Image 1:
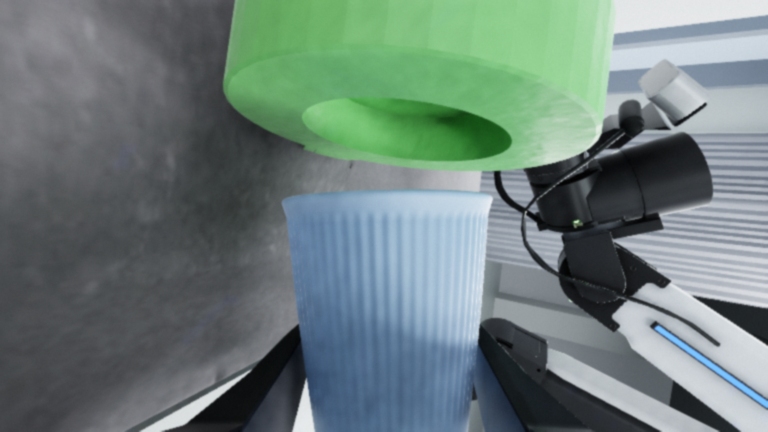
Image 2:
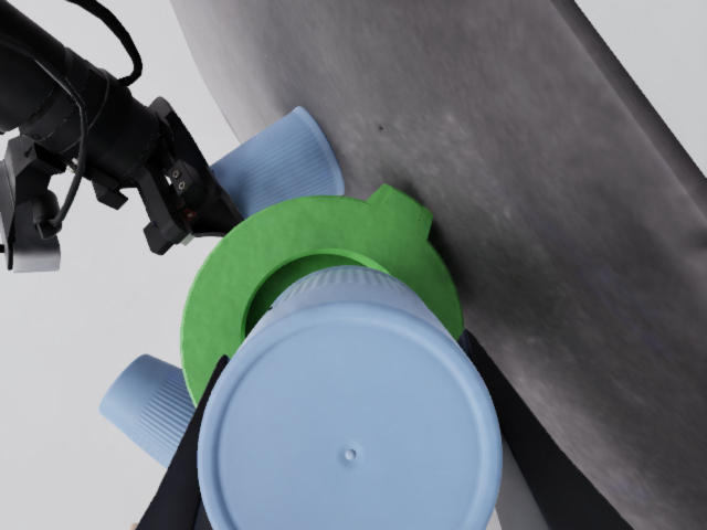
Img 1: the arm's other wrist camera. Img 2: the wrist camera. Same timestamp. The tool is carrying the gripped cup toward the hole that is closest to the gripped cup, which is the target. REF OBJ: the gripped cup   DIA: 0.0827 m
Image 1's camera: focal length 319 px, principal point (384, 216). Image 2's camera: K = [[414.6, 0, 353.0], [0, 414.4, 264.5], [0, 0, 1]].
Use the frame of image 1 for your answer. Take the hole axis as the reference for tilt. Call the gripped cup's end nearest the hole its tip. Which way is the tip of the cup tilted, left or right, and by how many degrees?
Left, 8.6 degrees
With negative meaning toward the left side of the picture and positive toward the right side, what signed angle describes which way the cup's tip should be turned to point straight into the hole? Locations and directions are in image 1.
+8.6°
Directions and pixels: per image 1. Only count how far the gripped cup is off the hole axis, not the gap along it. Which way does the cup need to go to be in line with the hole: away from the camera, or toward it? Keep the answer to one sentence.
It needs to go away from the camera.
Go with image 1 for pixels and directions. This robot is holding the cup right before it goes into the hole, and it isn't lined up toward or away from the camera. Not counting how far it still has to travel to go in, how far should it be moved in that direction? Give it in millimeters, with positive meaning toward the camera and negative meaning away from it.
-9 mm
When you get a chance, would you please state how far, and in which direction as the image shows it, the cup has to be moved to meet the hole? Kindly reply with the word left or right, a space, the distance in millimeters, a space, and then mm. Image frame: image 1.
right 4 mm
